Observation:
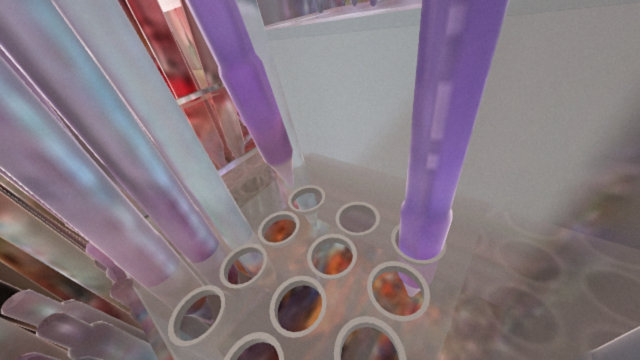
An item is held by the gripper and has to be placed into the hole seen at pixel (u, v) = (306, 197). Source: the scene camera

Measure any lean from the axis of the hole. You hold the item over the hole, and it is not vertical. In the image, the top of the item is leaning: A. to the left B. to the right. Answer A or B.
A

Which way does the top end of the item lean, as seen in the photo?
Left

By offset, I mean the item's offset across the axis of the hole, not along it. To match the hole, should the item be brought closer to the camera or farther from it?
Closer

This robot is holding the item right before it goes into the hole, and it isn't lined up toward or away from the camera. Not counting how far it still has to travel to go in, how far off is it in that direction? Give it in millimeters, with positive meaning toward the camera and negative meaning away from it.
-8 mm

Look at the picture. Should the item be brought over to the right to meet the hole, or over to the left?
right

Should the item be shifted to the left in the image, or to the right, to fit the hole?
It should be shifted to the right.

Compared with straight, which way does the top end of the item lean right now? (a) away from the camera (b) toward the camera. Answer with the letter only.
b
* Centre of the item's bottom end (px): (292, 186)
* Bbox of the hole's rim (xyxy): [291, 187, 322, 209]
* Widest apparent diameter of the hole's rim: 32 px
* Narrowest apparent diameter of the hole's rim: 21 px
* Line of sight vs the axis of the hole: 48°
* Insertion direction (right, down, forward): [0.17, 0.77, 0.62]
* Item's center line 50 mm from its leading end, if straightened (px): (243, 35)
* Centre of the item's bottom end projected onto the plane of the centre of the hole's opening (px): (292, 188)
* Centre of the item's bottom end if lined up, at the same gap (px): (306, 195)
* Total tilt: 6°
